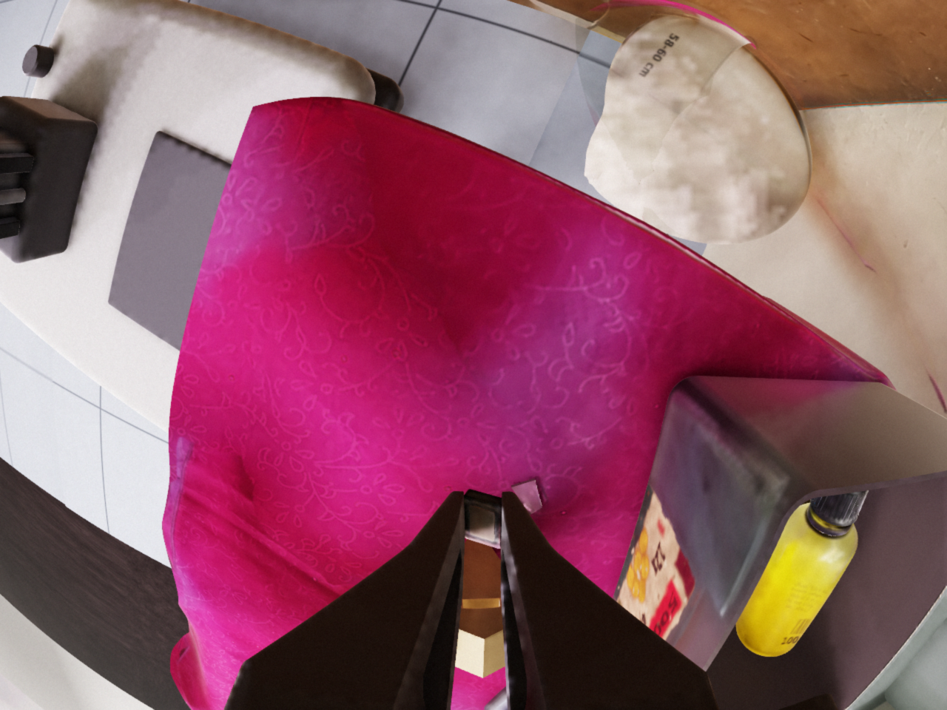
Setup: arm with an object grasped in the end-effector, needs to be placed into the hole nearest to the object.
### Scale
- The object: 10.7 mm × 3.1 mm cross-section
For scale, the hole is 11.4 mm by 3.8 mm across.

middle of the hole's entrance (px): (481, 603)
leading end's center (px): (484, 540)
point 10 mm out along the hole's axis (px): (481, 582)
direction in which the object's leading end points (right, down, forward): [0.01, 0.92, 0.39]
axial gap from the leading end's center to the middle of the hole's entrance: 28.6 mm
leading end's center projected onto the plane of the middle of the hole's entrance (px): (482, 607)
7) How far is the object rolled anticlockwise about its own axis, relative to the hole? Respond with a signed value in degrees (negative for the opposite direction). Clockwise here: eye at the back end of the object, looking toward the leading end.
-28
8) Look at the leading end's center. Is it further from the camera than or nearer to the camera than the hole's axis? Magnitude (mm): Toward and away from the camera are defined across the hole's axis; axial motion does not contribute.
1.8 mm nearer
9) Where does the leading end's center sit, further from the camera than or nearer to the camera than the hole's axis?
nearer
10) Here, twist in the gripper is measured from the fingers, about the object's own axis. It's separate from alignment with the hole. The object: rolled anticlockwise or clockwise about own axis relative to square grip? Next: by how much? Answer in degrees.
23° clockwise
